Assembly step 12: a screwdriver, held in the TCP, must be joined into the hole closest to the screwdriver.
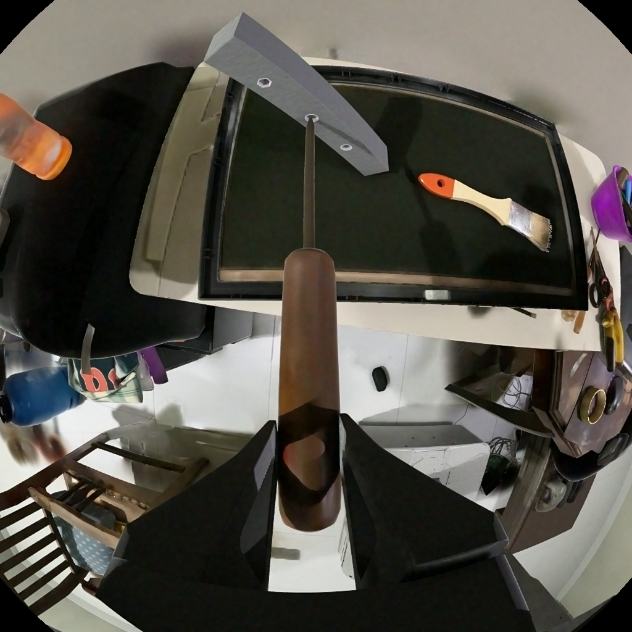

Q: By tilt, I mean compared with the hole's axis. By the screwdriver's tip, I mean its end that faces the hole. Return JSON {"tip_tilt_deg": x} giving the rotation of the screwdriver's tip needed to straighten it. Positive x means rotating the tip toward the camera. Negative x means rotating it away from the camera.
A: {"tip_tilt_deg": 15}

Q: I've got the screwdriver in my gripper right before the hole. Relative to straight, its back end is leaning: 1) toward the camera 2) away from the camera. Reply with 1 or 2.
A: 1
